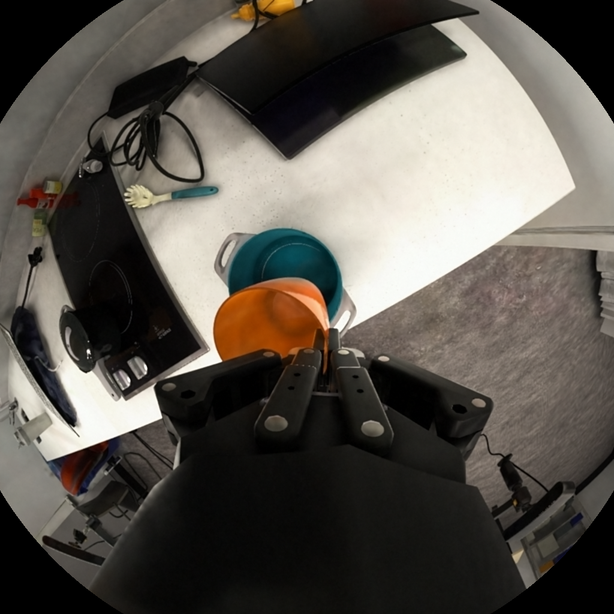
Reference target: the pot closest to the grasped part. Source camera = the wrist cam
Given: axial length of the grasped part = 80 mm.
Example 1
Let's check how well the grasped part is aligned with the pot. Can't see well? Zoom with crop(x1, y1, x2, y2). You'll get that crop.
crop(190, 170, 430, 410)
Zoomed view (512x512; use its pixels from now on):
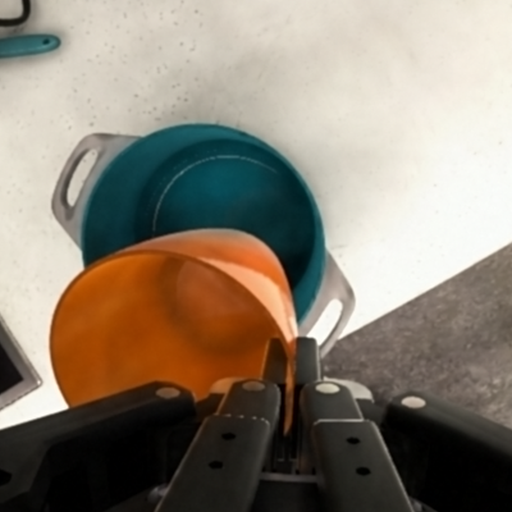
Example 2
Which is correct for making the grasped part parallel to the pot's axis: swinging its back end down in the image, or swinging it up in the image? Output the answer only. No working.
Up
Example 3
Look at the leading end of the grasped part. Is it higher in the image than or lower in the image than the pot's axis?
Lower
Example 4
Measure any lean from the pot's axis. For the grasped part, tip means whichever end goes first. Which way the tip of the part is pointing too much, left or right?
It points too much to the right.
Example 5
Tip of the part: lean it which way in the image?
Left
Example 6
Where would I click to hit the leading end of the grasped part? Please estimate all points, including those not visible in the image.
[228, 284]
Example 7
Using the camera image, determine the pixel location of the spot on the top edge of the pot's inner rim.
[195, 126]
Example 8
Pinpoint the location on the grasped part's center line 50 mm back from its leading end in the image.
[193, 335]
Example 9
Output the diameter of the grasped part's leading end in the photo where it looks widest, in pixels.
116 px
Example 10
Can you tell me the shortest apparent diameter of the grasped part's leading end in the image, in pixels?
105 px
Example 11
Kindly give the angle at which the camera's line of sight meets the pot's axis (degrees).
15.8 degrees
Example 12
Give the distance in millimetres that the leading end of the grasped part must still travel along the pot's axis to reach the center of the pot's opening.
11.0 mm
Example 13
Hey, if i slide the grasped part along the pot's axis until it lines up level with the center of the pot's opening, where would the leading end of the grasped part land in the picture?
[232, 279]
